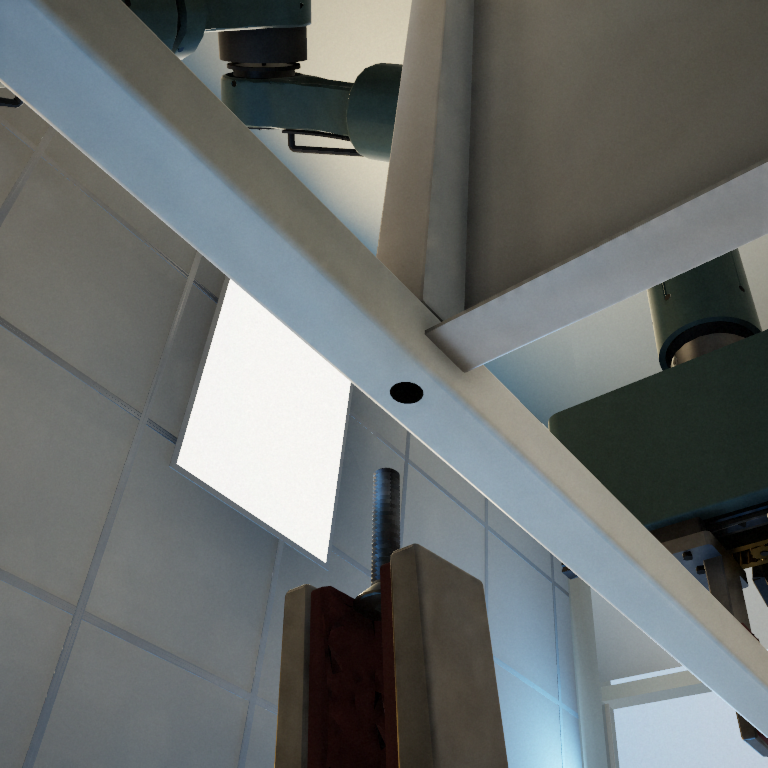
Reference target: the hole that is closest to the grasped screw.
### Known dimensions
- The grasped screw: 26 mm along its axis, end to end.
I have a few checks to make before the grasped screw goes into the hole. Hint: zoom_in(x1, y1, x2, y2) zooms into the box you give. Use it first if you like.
zoom_in(290, 320, 600, 630)
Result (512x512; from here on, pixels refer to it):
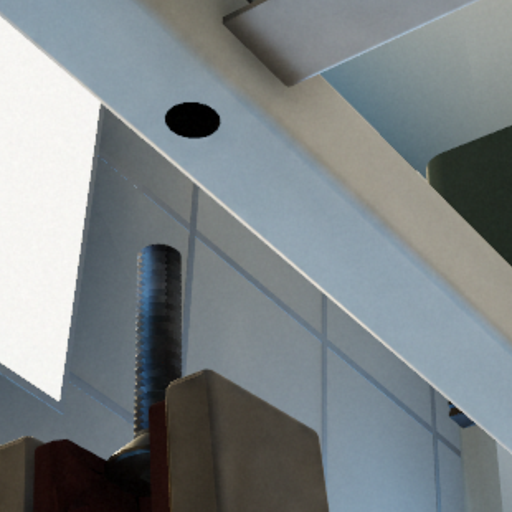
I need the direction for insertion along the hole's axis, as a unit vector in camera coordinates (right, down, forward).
[0.08, -0.75, 0.66]
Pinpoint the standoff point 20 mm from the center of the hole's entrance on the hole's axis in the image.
[179, 263]
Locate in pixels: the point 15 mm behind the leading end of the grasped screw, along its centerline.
[158, 376]
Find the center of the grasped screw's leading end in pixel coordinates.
[159, 252]
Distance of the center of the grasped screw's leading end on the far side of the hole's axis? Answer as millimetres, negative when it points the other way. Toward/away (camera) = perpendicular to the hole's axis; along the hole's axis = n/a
2
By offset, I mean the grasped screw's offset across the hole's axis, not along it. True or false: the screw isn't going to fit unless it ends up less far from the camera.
True
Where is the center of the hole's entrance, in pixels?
[192, 120]
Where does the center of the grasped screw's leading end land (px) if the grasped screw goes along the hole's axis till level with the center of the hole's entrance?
[171, 129]
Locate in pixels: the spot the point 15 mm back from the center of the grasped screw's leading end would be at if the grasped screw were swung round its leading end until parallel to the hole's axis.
[146, 374]
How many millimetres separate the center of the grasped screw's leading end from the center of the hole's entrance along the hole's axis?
17 mm
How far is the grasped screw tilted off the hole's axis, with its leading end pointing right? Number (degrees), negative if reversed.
-4
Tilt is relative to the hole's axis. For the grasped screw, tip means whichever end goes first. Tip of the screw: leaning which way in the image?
Left
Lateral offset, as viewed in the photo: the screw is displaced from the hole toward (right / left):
Left
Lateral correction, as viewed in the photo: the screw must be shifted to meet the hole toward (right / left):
Right
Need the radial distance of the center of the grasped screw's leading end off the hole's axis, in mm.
3 mm
